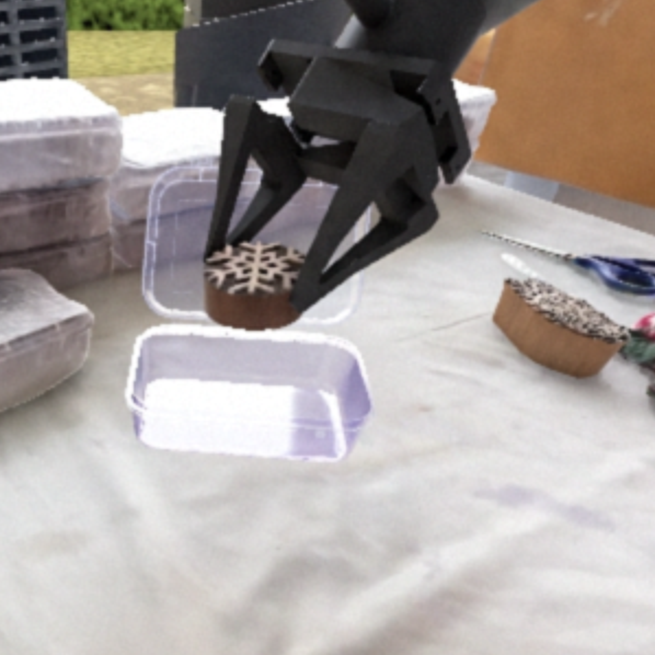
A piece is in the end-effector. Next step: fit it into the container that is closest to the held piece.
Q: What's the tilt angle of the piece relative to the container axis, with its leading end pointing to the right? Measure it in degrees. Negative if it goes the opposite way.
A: 8

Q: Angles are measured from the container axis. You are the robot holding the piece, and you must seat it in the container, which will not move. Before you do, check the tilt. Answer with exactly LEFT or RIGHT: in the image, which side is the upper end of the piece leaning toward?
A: LEFT

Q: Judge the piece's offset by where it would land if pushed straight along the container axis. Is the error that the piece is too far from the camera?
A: Yes

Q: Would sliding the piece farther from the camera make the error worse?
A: Yes

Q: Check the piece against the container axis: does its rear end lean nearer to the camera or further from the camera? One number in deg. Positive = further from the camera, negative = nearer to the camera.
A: -4
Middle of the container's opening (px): [249, 368]
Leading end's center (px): [252, 306]
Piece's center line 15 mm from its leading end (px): [253, 280]
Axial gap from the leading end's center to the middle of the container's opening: 27.4 mm
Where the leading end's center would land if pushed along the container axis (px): [245, 349]
